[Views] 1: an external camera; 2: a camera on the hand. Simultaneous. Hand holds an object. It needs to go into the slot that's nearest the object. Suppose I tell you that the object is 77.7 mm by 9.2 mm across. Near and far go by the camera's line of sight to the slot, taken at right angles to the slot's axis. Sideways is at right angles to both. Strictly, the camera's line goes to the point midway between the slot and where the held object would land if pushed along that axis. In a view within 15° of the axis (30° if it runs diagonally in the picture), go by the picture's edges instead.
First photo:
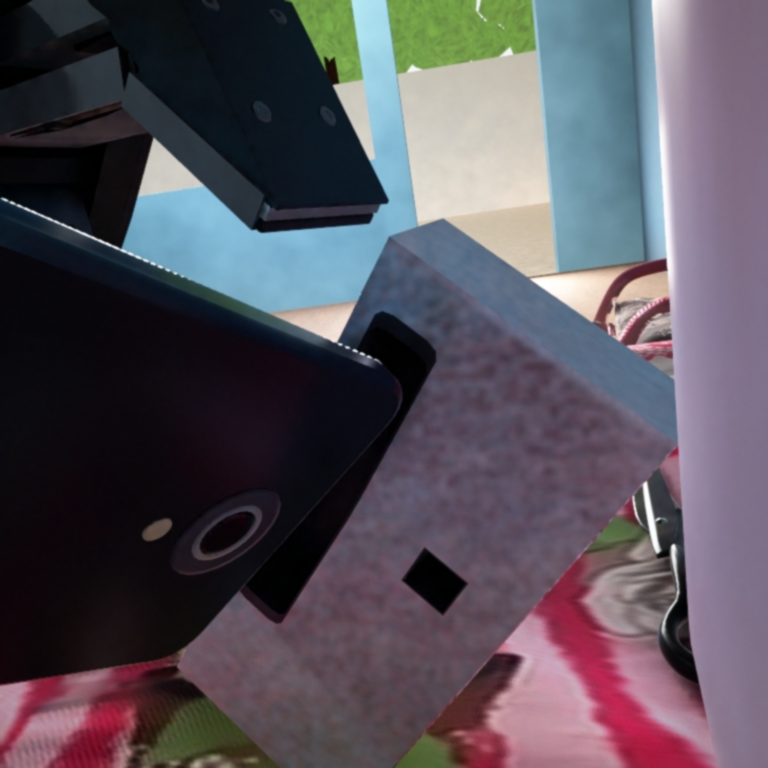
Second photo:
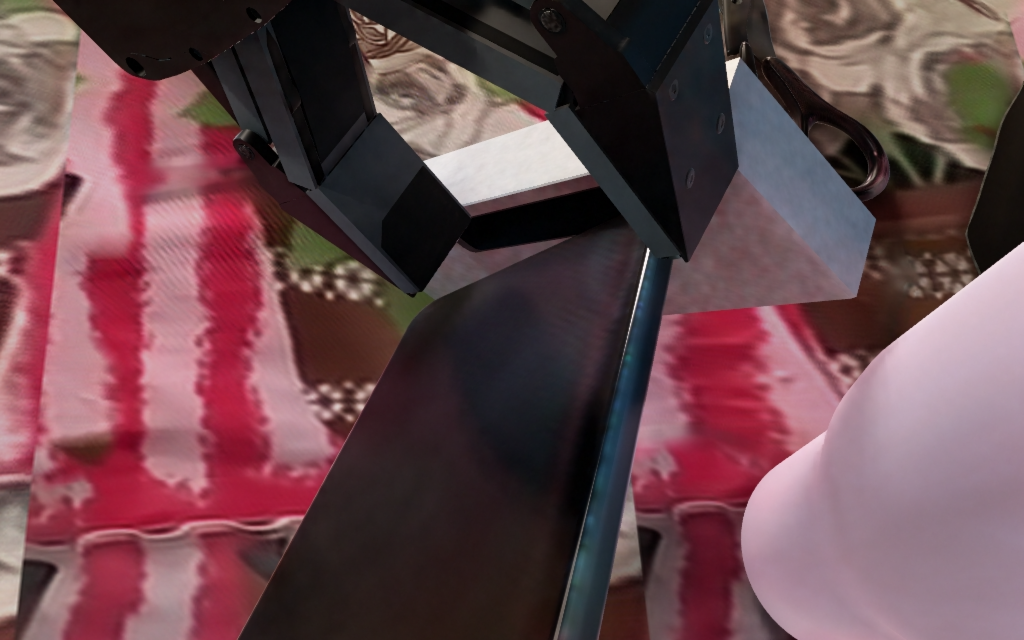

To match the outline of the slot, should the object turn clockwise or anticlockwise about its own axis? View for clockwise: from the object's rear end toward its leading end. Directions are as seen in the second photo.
Anticlockwise
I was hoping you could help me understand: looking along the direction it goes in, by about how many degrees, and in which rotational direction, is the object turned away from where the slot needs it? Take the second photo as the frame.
2.6° clockwise
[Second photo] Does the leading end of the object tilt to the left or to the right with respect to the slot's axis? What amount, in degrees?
Left, 0.1°
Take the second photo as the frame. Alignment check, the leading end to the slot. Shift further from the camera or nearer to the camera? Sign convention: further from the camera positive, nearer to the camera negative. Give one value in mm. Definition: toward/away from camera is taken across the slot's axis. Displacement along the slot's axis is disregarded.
0
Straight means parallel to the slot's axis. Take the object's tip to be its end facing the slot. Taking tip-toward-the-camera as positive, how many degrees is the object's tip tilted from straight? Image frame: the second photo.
-29.4 degrees
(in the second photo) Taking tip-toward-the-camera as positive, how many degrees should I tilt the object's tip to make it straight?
29.4 degrees
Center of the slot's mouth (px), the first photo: (324, 489)
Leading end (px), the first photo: (284, 518)
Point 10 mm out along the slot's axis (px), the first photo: (297, 509)
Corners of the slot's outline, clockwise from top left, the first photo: (374, 321), (435, 367), (284, 621), (240, 581)
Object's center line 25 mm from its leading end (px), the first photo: (199, 512)
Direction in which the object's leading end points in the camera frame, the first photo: [0.49, 0.19, 0.85]
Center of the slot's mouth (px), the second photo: (559, 218)
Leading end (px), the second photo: (541, 265)
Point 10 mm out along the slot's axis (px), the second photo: (546, 250)
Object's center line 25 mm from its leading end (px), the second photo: (518, 322)
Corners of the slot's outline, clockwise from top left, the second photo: (443, 224), (666, 172), (704, 210), (479, 252)
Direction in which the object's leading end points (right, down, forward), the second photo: [0.24, -0.58, 0.78]
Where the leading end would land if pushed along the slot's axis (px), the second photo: (560, 217)
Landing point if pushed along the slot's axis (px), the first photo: (324, 488)
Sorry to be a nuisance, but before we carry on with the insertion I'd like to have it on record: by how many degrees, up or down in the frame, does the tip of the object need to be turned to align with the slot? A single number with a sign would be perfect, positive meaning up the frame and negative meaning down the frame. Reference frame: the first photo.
+23.2°
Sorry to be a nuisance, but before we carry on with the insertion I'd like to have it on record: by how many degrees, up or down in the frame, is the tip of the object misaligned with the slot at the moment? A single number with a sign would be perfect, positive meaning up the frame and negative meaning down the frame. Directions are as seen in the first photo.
-23.2°
